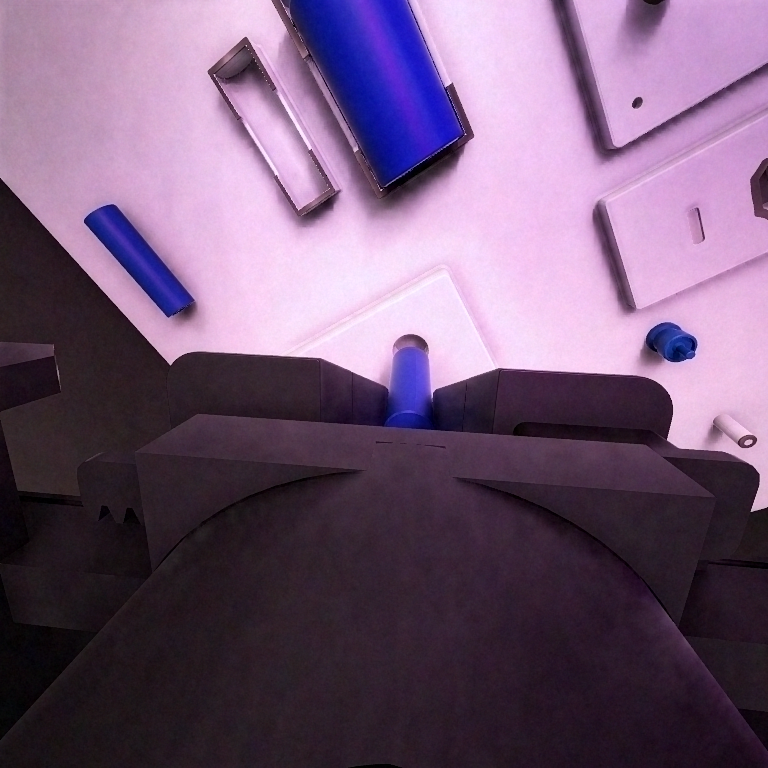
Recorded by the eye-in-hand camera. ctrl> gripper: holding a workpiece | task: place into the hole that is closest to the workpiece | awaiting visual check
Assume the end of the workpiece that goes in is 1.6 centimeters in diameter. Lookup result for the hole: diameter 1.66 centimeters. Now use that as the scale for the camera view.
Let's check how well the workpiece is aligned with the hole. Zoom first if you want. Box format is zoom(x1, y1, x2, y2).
zoom(350, 280, 510, 440)
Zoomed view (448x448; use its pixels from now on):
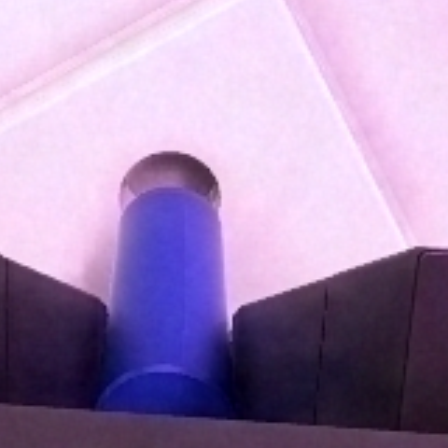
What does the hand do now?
Move the workpiece 2 mm away from the camera. Then slide it straight in.
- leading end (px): (169, 233)
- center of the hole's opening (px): (169, 199)
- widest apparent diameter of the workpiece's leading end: 105 px
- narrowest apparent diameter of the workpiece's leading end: 93 px
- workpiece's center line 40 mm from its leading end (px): (164, 380)
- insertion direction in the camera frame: [0.07, -0.48, 0.87]
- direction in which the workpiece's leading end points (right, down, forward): [0.07, -0.49, 0.87]
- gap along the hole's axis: 17 mm
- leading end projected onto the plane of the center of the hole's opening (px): (171, 189)
